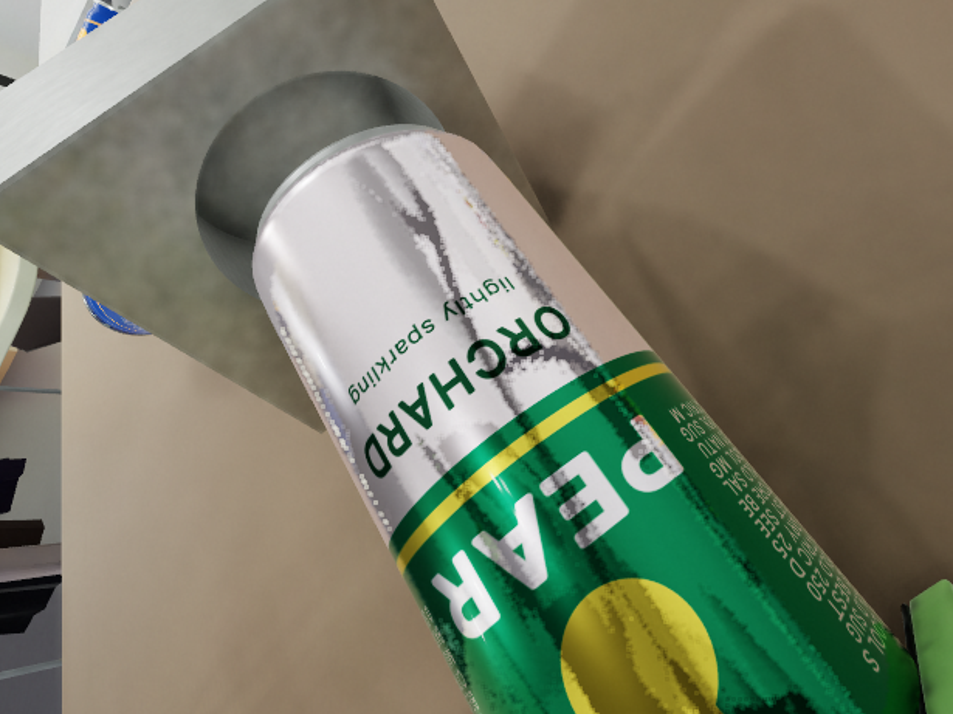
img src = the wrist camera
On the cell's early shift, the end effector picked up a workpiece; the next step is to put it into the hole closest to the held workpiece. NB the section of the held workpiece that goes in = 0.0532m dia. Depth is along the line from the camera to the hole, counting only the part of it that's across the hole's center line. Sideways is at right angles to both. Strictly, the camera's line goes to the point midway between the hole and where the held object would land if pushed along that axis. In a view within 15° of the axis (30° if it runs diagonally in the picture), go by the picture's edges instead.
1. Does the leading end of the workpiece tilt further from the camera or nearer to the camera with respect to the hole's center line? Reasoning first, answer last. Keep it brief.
If it were straight, the workpiece would be seen about 34° from end-on
It's seen about 52° from end-on
Its tail end leans 52 - 34 = 18° further from the camera, so its leading end points nearer to the camera
Final answer: nearer
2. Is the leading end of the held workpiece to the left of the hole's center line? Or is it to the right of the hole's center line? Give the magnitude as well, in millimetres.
2.7 mm right
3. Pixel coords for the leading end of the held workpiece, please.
[375, 216]
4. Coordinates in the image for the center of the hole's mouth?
[343, 201]
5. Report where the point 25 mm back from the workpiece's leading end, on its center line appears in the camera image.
[433, 303]
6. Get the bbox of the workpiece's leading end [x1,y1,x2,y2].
[253, 121, 474, 295]
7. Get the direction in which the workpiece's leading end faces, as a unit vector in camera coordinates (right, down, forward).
[-0.58, -0.71, 0.40]
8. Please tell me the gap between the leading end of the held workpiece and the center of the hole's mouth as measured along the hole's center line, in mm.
12.9
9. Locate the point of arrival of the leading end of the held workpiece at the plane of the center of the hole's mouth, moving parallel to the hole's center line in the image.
[351, 192]
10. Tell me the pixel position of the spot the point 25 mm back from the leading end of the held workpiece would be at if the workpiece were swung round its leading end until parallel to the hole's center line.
[431, 274]
